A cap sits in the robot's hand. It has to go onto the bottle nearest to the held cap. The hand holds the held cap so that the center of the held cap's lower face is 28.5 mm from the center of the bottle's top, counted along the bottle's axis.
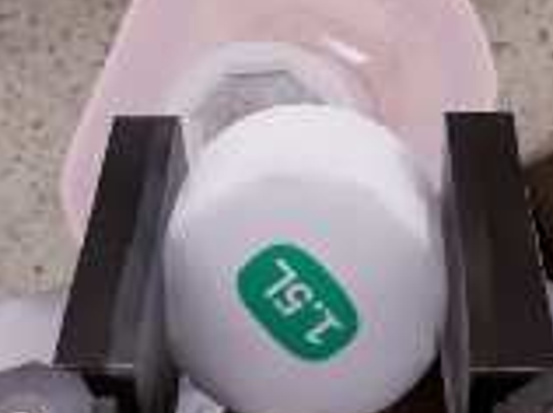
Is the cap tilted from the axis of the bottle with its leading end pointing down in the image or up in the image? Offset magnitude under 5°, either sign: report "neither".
Up
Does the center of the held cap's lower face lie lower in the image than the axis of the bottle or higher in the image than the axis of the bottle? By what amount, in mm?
Lower, 9 mm
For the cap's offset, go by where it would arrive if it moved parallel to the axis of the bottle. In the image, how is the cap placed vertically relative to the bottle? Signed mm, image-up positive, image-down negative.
-9 mm
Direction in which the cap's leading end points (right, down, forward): [0.07, -0.32, 0.94]
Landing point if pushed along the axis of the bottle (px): (311, 209)
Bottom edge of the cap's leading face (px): (309, 353)
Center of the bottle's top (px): (261, 144)
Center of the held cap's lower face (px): (308, 232)
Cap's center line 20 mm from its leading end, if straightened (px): (305, 255)
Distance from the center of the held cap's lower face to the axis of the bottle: 12 mm
